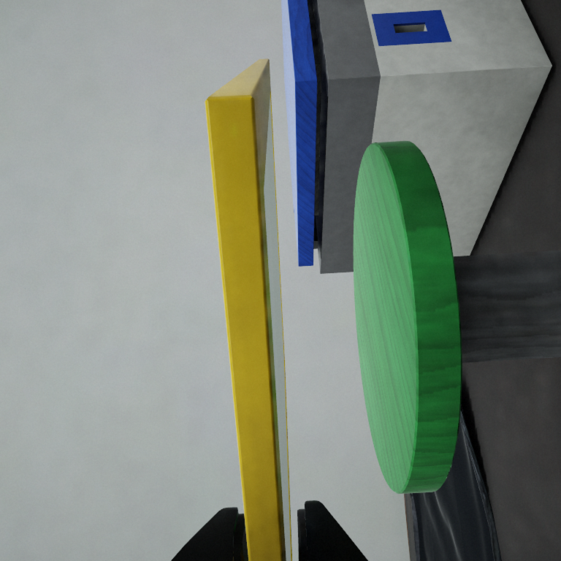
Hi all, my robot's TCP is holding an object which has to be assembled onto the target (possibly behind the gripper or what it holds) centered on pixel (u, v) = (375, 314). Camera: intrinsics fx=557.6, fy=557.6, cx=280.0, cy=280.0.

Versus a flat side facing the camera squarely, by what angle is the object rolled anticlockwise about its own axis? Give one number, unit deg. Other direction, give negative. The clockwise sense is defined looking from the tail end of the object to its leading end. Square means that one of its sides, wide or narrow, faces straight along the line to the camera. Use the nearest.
-27.2
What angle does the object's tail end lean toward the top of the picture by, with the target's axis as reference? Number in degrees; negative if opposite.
0.6
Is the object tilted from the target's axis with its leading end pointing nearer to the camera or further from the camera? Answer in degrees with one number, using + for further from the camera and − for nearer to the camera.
0.1
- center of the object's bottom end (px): [280, 326]
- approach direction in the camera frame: [1.00, -0.06, -0.01]
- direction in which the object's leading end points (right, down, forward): [1.00, -0.05, -0.01]
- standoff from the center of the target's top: 20.6 mm
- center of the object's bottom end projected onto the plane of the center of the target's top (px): [376, 320]
